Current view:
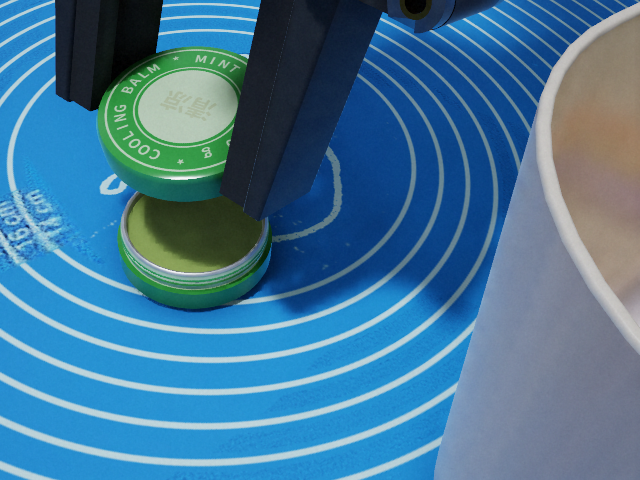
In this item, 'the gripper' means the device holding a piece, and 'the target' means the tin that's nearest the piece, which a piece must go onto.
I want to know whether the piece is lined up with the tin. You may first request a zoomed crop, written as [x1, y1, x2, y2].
[40, 0, 350, 310]
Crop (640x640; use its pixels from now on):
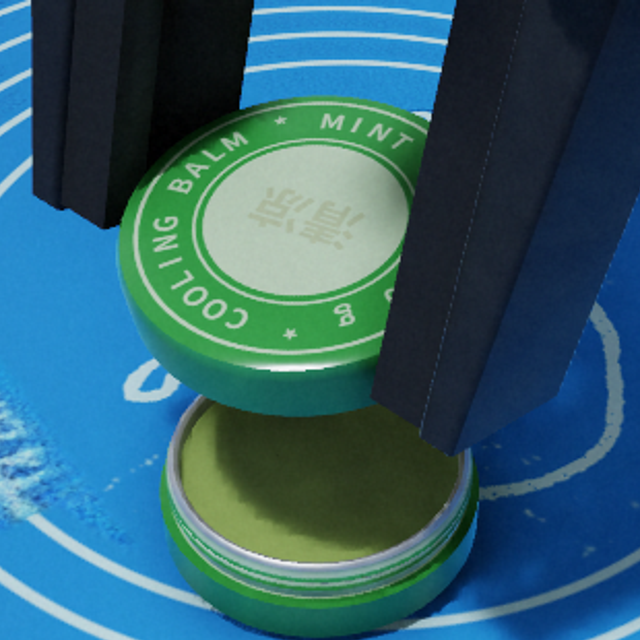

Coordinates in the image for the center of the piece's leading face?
(316, 268)

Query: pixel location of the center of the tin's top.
(320, 451)

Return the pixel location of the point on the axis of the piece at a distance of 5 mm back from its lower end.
(310, 240)

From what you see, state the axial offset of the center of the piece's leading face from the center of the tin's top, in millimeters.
28.3 mm

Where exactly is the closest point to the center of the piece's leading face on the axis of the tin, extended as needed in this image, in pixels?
(315, 296)

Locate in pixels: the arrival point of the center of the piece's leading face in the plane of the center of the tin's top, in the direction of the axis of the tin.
(321, 423)

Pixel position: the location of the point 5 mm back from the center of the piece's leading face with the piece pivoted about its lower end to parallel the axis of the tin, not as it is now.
(315, 237)

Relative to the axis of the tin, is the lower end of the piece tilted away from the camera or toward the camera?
away

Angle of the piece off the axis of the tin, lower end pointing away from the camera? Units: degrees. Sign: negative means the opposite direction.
7

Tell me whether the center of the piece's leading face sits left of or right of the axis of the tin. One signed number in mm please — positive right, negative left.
0.2

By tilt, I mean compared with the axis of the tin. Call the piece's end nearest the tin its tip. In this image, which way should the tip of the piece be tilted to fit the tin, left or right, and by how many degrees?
Left, 7 degrees

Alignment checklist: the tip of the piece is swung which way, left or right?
right

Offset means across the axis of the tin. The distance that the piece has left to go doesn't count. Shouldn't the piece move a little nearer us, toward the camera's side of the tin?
Yes

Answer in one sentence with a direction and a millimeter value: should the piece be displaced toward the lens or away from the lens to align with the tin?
It should be displaced 5.2 mm toward the lens.
